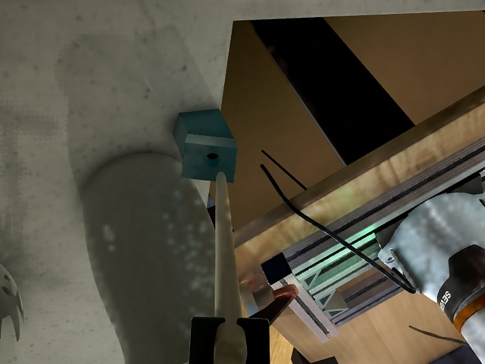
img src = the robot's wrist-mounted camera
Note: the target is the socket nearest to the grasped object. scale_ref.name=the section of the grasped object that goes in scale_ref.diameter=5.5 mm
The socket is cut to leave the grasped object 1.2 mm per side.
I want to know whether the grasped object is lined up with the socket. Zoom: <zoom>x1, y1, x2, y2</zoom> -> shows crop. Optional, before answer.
<zoom>170, 130, 270, 230</zoom>
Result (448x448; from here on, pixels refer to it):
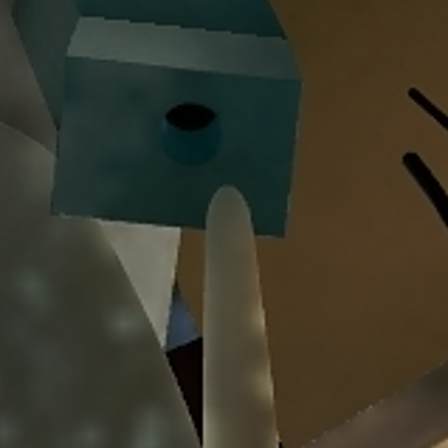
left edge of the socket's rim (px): (158,135)

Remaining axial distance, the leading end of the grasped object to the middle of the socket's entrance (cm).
Can't tell exactly when looking along the axis: about 0.00 to 2.20 cm. A look from the side would settle it.
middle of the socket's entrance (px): (190,134)
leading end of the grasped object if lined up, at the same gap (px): (190,137)

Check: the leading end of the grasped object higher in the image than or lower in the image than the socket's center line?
lower

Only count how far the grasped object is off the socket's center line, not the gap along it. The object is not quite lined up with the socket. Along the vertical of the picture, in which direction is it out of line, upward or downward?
Downward
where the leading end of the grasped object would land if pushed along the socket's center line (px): (227,192)
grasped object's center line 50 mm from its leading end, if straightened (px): (235,277)
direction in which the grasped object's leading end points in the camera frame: [-0.05, -0.18, 0.98]
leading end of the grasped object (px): (227,195)
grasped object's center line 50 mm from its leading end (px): (231,274)

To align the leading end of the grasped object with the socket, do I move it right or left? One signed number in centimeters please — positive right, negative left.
-0.45

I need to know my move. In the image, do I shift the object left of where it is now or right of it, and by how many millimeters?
Left of it, 4.5 mm

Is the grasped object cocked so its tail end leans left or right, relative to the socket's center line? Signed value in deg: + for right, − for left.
-0.5

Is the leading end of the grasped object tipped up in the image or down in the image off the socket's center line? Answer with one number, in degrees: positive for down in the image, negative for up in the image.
0.4
